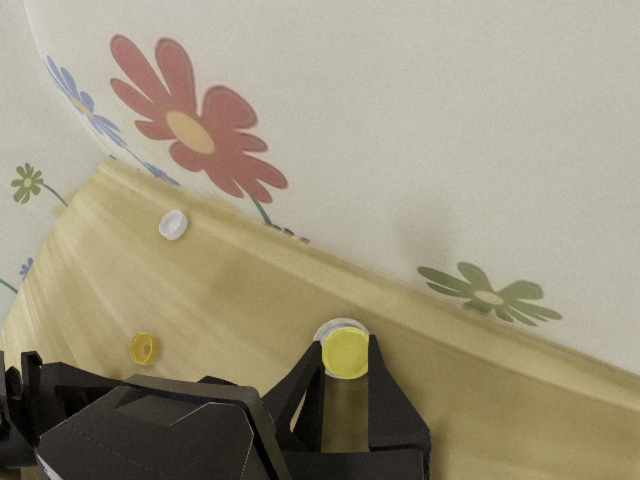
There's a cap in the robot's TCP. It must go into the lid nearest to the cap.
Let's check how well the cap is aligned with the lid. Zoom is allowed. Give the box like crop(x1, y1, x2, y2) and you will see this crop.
crop(270, 270, 420, 420)
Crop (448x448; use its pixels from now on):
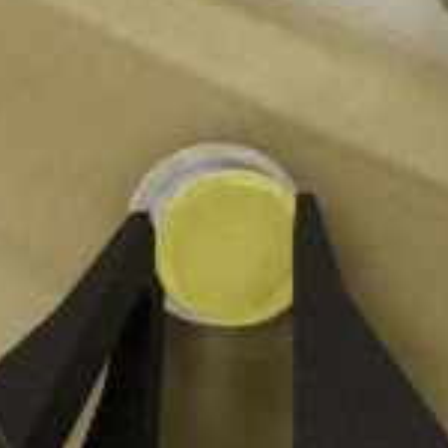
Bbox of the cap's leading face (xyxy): [168, 184, 314, 326]
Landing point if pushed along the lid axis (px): (244, 259)

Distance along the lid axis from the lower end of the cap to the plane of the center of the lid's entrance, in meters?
Hard to tell from nearly end-on: probably 0.0000 to 0.0130 m. A look from the side would help.
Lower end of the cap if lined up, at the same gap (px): (208, 224)
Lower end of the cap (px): (240, 254)
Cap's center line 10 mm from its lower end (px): (229, 244)
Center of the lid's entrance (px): (214, 231)

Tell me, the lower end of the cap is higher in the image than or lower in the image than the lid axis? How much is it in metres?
0.0065 m lower
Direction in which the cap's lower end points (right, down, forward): [0.29, 0.55, 0.78]
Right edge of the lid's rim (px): (303, 226)
